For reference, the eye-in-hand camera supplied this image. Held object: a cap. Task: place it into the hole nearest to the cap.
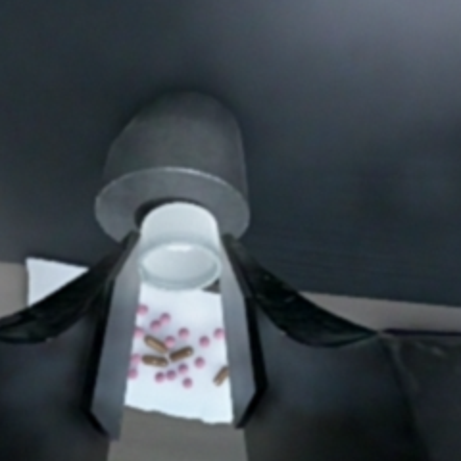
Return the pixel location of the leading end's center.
(179, 227)
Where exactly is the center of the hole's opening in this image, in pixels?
(172, 220)
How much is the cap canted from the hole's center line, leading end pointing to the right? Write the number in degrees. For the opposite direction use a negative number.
-1
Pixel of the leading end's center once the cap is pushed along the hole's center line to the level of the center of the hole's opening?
(179, 220)
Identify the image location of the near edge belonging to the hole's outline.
(173, 196)
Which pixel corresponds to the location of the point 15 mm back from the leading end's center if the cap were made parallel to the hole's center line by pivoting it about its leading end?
(177, 259)
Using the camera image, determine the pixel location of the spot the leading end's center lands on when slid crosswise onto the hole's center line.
(172, 227)
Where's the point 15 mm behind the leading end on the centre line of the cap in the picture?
(178, 256)
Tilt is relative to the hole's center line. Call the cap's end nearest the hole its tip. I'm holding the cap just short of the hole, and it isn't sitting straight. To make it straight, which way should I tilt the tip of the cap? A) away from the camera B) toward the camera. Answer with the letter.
B
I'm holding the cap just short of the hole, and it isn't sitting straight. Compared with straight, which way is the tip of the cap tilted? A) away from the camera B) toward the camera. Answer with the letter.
A
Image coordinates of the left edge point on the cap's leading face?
(141, 225)
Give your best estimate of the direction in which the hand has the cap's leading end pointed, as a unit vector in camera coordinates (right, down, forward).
[-0.02, -0.65, 0.76]
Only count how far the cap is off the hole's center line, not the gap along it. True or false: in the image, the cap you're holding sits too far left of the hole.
False
